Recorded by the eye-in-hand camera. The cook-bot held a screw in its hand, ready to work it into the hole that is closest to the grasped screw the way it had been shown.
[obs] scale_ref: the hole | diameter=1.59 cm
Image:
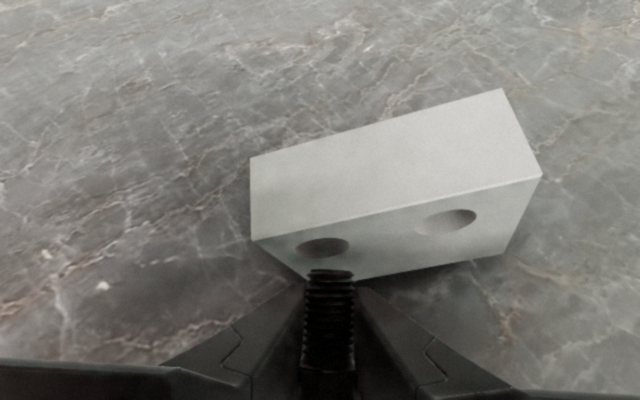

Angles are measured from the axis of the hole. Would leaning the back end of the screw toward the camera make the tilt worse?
No

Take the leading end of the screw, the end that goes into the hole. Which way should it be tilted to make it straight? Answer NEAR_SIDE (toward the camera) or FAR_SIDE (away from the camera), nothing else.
FAR_SIDE

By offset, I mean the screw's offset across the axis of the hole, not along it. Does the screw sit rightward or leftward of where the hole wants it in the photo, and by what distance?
Rightward, 1.7 mm

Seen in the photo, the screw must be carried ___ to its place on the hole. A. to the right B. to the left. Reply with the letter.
B

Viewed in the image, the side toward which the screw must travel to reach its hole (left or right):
Left

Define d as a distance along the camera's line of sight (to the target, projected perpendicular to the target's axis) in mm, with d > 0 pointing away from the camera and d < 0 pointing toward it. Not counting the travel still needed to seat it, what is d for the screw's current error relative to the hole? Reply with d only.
4.9

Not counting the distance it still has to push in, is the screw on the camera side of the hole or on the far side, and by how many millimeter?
On the far side, 4.9 mm.

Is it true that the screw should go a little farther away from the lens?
No

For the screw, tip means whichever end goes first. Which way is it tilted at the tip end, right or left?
right
